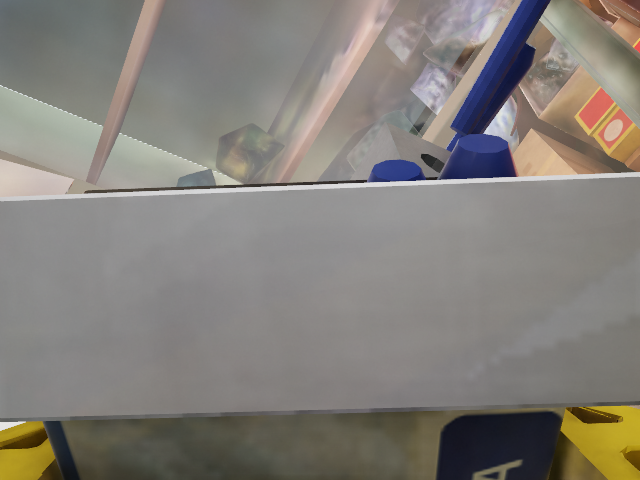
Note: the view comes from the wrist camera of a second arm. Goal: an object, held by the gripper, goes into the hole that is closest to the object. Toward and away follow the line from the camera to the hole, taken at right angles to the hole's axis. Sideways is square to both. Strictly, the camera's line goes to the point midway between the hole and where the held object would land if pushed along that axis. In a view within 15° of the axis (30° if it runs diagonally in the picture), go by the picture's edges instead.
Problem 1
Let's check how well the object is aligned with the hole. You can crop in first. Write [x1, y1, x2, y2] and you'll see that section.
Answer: [390, 40, 550, 200]
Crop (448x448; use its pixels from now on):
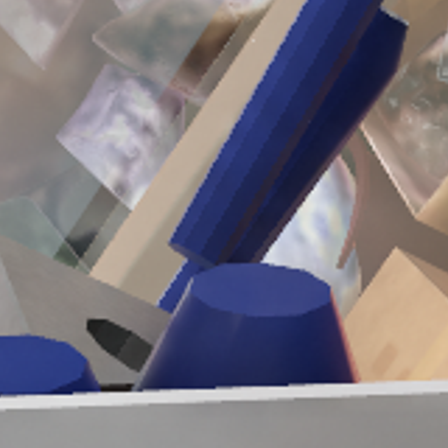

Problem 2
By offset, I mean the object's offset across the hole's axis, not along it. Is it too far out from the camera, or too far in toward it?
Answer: Too far out from the camera, 5 mm.

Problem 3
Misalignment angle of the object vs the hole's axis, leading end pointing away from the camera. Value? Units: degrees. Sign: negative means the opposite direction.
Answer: -22.2

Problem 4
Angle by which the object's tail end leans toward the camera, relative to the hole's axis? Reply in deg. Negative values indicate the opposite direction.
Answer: -22.2
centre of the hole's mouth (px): [130, 349]
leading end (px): [193, 257]
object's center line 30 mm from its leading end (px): [315, 48]
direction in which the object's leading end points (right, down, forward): [-0.49, 0.86, 0.11]
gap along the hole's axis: 13 mm
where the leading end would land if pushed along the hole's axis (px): [137, 341]
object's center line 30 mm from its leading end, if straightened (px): [332, 49]
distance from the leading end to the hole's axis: 5 mm
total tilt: 22.5 degrees
